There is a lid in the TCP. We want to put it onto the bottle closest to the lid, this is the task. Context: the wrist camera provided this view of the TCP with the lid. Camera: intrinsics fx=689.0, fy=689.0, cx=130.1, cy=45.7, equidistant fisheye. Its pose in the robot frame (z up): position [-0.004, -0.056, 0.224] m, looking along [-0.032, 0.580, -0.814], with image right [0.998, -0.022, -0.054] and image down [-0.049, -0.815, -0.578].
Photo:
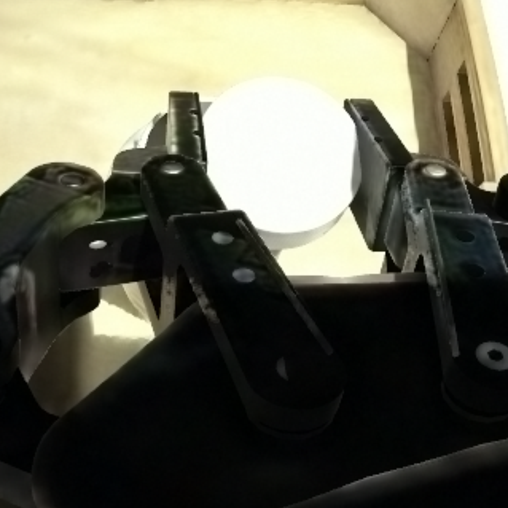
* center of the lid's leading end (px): (272, 170)
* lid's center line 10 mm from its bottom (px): (280, 152)
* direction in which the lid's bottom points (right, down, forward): [0.00, 0.57, 0.82]
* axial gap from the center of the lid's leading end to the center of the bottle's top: 7 mm
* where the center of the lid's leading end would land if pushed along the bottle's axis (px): (269, 182)
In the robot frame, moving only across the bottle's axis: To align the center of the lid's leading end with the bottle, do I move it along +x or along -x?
-x
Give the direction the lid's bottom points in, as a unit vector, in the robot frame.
[-0.05, 0.02, -1.00]
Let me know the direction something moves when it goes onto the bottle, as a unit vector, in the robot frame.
[0.00, 0.00, -1.00]
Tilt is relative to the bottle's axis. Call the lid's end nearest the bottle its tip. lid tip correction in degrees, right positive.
3
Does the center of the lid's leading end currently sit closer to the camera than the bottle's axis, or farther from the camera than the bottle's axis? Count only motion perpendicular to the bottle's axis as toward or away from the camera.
closer
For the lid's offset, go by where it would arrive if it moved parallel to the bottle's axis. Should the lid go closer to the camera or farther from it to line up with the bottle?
Farther
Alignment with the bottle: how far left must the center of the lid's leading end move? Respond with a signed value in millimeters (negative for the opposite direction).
17
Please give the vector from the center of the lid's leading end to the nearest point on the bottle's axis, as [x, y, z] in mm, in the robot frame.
[-15.0, 8.9, 0.0]
